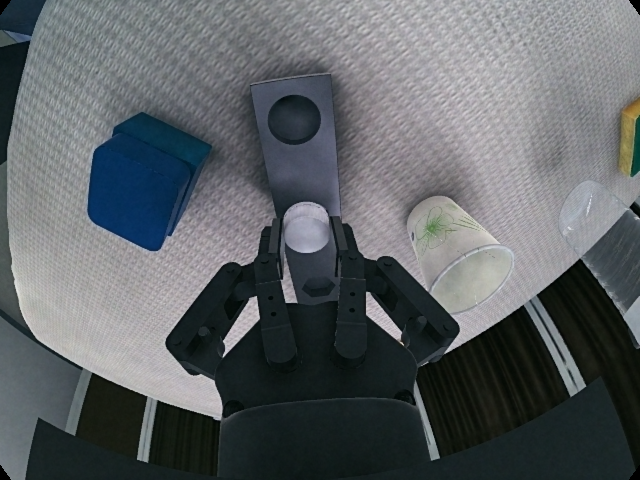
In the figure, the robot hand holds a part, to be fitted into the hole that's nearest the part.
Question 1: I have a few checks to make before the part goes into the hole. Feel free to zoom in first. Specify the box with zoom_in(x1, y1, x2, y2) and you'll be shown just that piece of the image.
zoom_in(260, 150, 360, 250)
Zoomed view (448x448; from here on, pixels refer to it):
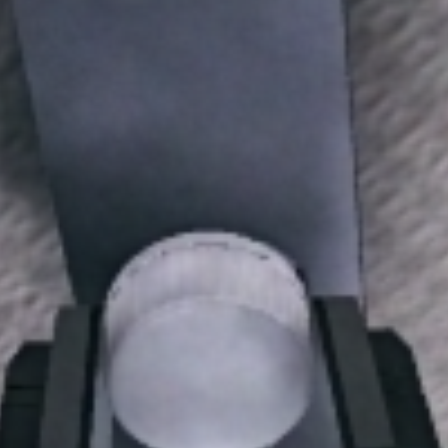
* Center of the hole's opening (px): (218, 317)
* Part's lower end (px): (206, 316)
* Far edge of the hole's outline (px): (223, 393)
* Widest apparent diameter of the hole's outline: 195 px
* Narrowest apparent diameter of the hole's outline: 158 px
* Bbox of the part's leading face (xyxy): [105, 230, 306, 395]
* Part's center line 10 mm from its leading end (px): (208, 354)
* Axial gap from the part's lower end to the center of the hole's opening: 10 mm
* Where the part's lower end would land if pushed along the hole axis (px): (204, 283)
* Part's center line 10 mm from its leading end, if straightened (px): (209, 354)
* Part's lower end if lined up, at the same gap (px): (220, 351)

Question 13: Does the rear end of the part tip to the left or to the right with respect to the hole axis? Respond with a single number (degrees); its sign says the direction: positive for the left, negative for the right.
1

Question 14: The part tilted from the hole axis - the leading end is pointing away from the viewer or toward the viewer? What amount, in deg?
0°

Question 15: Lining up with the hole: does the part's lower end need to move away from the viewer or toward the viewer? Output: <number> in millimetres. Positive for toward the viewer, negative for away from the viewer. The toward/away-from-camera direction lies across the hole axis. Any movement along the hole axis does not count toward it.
-7

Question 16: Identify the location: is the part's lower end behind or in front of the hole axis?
In front
